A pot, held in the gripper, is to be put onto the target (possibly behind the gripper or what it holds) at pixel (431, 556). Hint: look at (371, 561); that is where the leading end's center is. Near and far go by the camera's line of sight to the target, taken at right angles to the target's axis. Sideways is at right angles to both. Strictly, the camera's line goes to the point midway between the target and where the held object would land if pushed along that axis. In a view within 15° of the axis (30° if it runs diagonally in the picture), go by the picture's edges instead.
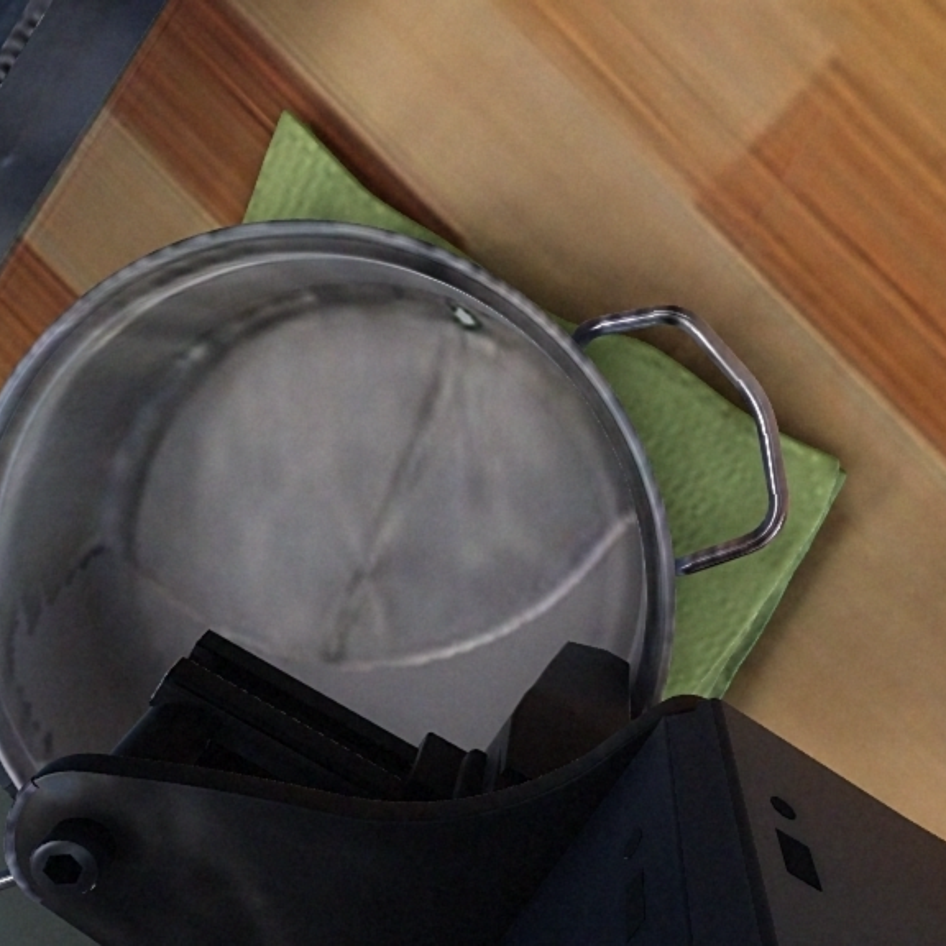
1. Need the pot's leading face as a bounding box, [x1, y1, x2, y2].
[117, 295, 634, 817]
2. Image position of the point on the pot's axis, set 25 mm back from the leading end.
(315, 589)
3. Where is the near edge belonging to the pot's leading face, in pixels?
(590, 414)
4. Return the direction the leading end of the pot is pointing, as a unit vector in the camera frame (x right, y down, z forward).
[0.08, -0.07, 0.99]
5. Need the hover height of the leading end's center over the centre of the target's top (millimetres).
13.2 mm
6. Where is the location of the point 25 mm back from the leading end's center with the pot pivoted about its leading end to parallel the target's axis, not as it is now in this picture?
(285, 616)
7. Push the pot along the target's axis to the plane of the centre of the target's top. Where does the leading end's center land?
(407, 537)
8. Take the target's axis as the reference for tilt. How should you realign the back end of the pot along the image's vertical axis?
Tilt it down
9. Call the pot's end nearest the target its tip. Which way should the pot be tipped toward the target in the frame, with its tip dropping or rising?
rising
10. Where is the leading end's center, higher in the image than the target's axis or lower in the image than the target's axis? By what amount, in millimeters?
higher, 5.0 mm
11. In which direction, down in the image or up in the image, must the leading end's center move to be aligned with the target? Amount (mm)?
down, 5.0 mm
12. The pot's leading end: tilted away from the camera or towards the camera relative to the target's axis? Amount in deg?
away, 14°
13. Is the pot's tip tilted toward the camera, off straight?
No.
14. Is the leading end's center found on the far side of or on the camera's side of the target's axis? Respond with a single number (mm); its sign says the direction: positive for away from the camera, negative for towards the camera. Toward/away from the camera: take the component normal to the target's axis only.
1.8
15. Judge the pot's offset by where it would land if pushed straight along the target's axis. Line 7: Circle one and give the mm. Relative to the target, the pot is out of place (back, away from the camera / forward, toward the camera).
Back, away from the camera, 1.8 mm
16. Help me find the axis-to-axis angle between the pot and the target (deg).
14°
